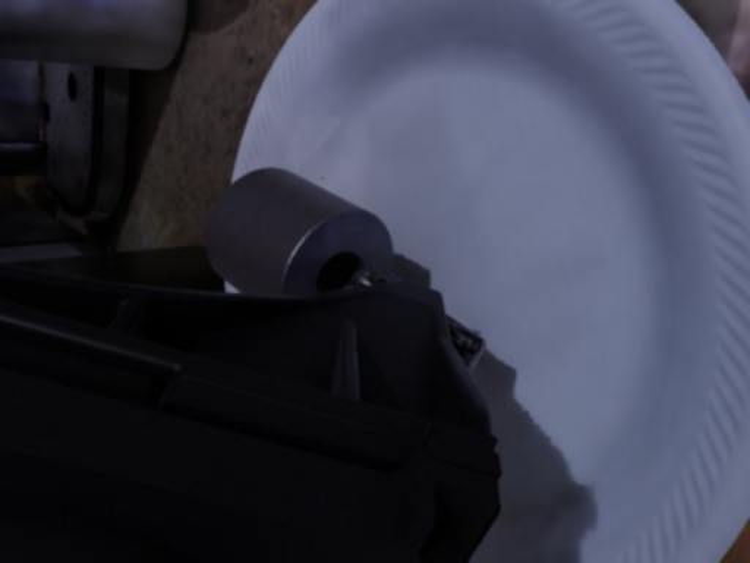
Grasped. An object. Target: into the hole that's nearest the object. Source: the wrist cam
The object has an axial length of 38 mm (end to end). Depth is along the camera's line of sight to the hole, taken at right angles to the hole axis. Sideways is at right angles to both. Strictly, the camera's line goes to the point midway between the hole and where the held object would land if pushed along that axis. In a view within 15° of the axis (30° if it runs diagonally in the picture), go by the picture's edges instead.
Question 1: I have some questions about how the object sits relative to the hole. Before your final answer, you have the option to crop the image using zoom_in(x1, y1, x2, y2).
zoom_in(310, 170, 570, 430)
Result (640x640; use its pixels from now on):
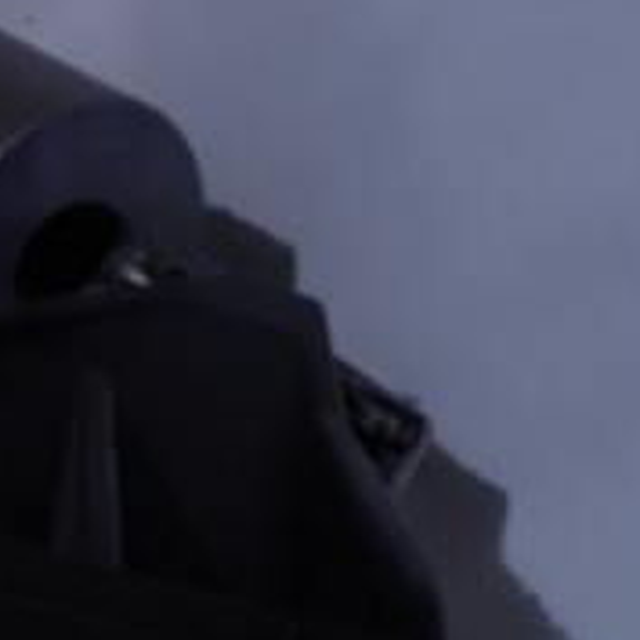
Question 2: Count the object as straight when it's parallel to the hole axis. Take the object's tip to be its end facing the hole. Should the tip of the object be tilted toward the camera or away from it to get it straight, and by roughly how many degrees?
Away from the camera, 23°
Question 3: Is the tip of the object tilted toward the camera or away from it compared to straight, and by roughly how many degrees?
Toward the camera, 23°
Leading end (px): [107, 291]
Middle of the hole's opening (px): [75, 267]
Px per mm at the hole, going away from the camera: 6.0
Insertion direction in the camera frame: [-0.65, -0.40, 0.64]
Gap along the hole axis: 6.1 mm
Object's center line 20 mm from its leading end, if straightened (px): [231, 369]
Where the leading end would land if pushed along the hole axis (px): [73, 269]
